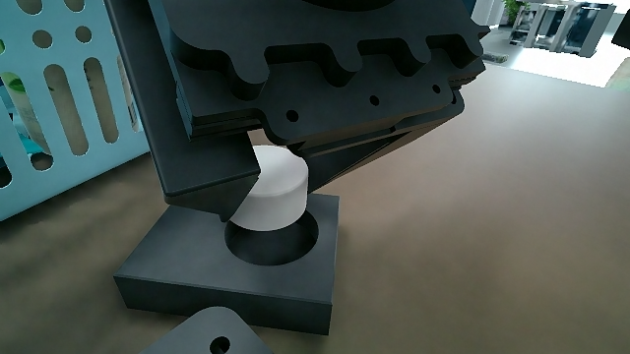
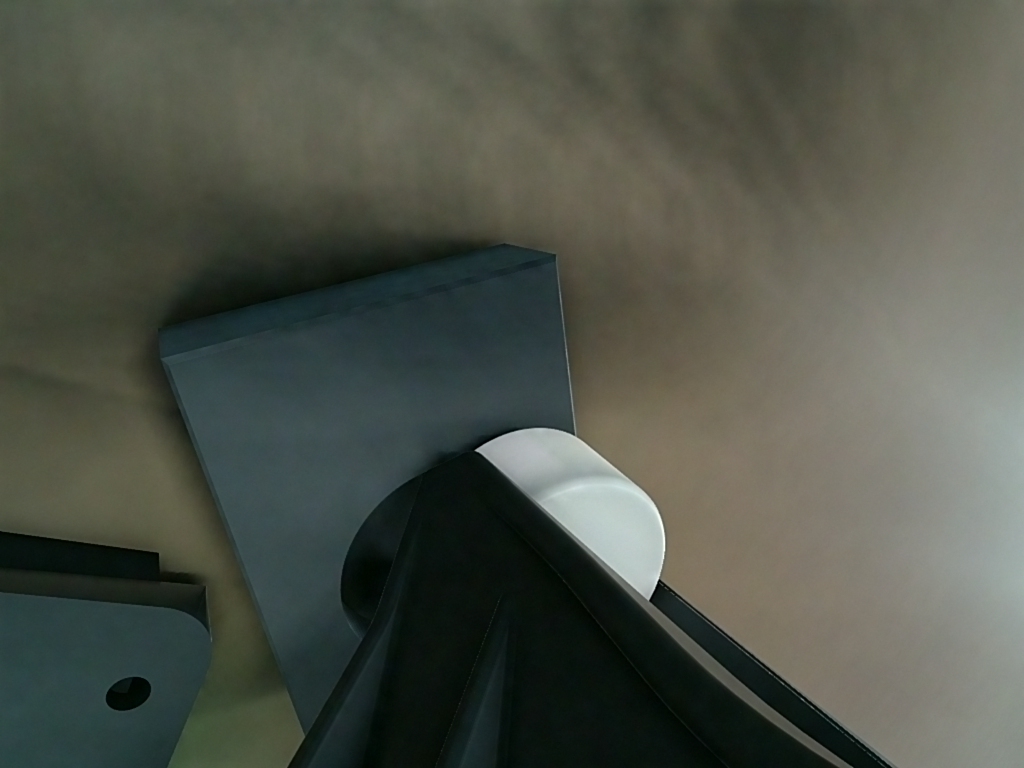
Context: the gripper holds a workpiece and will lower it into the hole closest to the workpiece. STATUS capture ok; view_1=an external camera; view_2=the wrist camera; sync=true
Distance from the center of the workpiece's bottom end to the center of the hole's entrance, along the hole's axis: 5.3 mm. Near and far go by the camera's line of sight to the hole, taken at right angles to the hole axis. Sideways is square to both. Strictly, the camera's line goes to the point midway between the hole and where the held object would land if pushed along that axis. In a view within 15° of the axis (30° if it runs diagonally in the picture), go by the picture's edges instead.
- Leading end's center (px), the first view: (265,201)
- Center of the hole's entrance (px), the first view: (272,229)
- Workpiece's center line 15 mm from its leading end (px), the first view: (264,175)
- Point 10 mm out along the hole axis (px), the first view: (271,212)
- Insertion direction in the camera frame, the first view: [-0.05, 0.84, 0.55]
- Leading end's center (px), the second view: (518,523)
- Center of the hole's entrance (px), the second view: (450,563)
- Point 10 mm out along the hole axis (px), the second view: (472,593)
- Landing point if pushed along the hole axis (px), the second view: (505,510)
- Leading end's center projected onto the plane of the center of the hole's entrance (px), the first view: (265,209)

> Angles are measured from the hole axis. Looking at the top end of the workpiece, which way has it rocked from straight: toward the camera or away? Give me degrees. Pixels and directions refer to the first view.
Toward the camera, 4°

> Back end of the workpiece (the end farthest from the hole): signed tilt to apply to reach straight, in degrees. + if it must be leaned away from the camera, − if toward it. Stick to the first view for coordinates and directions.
4°

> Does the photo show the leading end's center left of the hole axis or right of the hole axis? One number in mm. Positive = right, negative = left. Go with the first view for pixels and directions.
-2.8

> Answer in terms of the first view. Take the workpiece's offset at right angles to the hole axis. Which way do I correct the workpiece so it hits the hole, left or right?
right

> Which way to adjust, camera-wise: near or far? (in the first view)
Near.

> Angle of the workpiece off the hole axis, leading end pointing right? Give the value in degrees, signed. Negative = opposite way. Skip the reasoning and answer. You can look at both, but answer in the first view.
-1

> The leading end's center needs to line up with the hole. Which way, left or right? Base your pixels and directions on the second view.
Left

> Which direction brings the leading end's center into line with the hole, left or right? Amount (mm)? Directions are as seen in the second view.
Left, 14.5 mm

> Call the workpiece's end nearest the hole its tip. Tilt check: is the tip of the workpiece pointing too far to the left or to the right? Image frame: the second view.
right

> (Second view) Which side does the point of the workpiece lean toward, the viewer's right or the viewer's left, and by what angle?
The viewer's right, 4°
